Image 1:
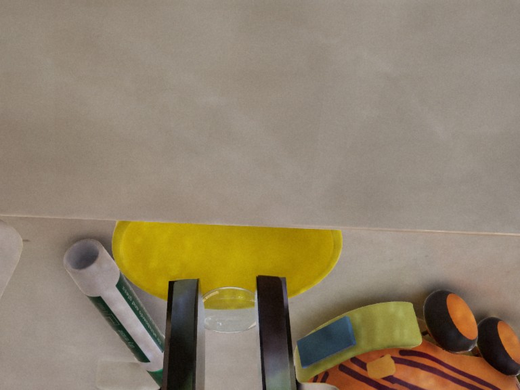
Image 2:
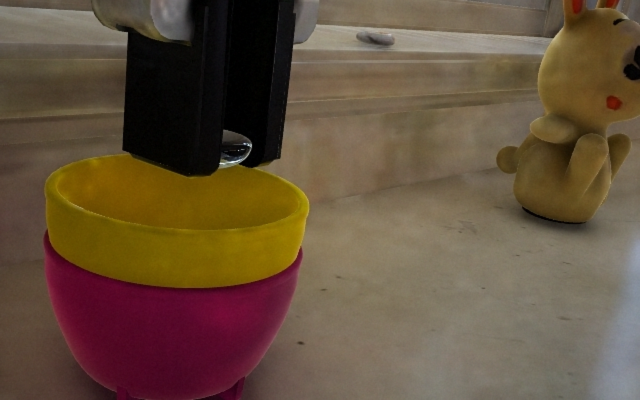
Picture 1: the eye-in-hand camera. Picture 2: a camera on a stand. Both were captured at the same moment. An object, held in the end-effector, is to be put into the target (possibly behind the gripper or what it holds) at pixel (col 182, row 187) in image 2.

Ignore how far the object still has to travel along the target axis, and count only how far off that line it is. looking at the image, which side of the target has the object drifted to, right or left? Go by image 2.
right

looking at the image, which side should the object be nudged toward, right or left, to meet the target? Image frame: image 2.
left

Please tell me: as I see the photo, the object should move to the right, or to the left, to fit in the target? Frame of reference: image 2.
To the left

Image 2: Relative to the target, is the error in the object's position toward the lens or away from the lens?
Toward the lens

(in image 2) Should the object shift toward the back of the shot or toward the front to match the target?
Toward the back
